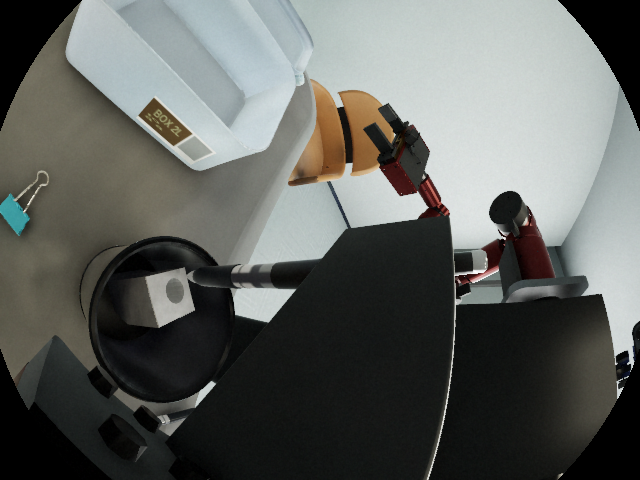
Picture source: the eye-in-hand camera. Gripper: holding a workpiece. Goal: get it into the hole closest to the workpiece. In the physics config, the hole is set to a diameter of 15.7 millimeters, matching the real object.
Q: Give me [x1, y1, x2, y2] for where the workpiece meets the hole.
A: [140, 230, 240, 330]
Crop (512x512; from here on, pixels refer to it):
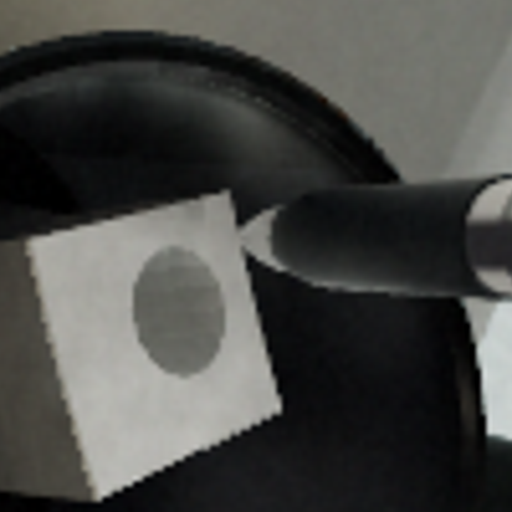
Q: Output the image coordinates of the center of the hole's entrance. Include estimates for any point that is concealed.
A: (180, 311)
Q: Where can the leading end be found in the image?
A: (247, 237)
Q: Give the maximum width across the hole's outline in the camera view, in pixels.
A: 131 px
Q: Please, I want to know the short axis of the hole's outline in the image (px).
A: 91 px
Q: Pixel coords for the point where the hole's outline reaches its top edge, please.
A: (172, 245)
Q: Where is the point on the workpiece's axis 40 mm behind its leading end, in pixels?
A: (431, 238)
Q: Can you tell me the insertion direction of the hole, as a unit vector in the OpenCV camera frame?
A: [-0.97, 0.17, 0.20]
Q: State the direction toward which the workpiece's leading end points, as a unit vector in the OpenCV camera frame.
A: [-0.85, 0.12, 0.52]
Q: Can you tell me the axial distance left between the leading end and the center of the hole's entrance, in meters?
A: 0.0103 m
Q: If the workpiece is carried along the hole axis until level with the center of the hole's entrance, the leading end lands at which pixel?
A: (192, 244)
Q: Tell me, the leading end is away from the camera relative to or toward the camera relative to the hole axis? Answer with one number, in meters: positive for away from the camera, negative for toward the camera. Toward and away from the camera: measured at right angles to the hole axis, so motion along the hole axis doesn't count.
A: 0.0035
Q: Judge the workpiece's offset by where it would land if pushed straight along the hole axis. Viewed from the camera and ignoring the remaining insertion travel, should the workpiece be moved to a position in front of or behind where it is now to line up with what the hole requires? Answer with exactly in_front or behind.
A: in_front
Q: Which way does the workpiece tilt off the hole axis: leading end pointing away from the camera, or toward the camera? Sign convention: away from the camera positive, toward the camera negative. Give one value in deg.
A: 20
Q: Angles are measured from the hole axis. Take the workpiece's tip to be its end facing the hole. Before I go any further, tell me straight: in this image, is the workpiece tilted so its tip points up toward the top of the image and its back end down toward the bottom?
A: Yes
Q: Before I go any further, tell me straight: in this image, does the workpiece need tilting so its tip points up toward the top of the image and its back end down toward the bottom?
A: No
